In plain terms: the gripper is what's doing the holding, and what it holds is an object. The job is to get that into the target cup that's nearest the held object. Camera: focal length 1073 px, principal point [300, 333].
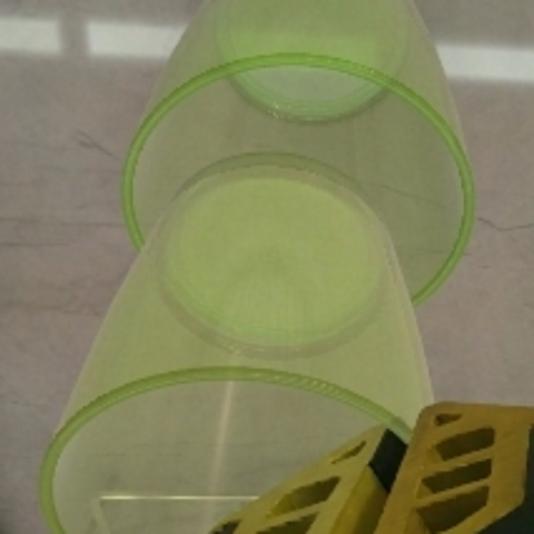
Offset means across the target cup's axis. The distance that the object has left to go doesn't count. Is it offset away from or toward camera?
Away
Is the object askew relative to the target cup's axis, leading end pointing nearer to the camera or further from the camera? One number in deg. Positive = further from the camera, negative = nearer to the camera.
2
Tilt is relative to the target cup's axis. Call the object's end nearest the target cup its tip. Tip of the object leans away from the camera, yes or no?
Yes
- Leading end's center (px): [274, 247]
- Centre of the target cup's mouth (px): [296, 214]
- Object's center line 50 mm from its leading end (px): [258, 402]
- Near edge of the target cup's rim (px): [311, 67]
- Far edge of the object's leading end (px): [267, 332]
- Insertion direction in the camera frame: [0.05, -0.69, 0.72]
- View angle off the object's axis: 38 deg
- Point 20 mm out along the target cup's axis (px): [292, 270]
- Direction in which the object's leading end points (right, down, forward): [0.05, -0.67, 0.74]
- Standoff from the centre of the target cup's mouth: 8.7 mm
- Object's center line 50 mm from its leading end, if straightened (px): [258, 407]
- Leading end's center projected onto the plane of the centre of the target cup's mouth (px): [277, 223]
